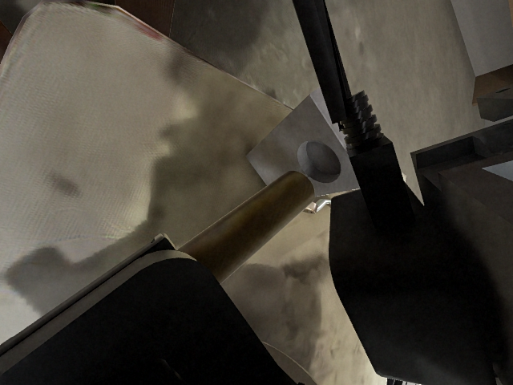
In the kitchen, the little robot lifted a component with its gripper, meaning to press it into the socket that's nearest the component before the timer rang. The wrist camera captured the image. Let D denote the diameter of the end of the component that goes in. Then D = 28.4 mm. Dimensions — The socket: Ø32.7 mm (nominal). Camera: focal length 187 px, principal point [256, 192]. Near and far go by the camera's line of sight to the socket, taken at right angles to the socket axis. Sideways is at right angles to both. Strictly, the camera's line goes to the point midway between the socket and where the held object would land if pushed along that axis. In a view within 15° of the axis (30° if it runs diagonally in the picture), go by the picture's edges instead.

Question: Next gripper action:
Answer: Tilt the component's rear end 4° toward the bottom of the picture and 5° to the far side, pivoting on its leading end. Shift the component 3.7 mm toward the top of the picture and 17.8 mm to the near side. Then guide it straight in.
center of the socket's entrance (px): [317, 162]
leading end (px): [300, 186]
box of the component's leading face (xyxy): [286, 169, 316, 201]
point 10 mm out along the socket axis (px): [308, 171]
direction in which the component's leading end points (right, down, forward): [0.73, -0.51, 0.46]
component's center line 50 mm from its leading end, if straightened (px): [251, 232]
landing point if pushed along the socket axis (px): [308, 178]
